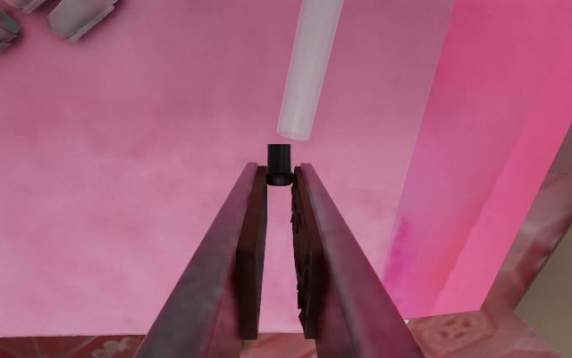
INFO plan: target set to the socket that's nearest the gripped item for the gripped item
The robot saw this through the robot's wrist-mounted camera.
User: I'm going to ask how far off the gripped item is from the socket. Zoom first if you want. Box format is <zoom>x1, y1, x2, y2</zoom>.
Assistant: <zoom>230, 120, 330, 220</zoom>
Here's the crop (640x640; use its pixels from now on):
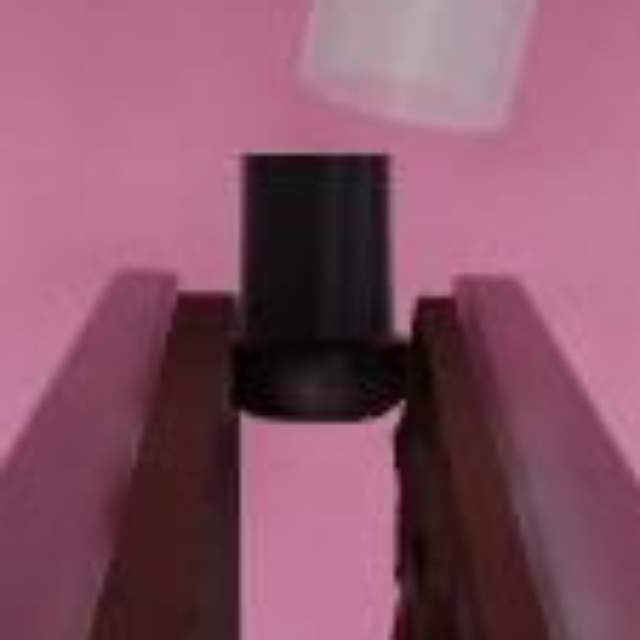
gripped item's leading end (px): (315, 153)
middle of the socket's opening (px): (402, 97)
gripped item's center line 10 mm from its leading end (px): (317, 369)
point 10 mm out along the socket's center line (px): (356, 300)
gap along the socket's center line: 3.3 mm
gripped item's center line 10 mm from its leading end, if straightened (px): (275, 351)
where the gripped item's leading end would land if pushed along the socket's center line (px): (330, 84)

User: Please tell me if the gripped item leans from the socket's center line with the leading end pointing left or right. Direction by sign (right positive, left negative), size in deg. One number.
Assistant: -12

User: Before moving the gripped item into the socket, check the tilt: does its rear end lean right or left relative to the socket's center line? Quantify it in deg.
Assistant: right, 12°

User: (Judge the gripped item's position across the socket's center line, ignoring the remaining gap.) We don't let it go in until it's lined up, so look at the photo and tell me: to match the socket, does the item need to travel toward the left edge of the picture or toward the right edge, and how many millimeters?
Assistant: Toward the right edge, 3.3 mm

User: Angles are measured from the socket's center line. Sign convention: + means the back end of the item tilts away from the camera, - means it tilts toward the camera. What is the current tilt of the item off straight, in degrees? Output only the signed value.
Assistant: -14

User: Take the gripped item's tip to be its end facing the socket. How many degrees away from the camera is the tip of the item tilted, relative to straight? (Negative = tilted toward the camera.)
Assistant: 14°
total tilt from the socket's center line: 18°
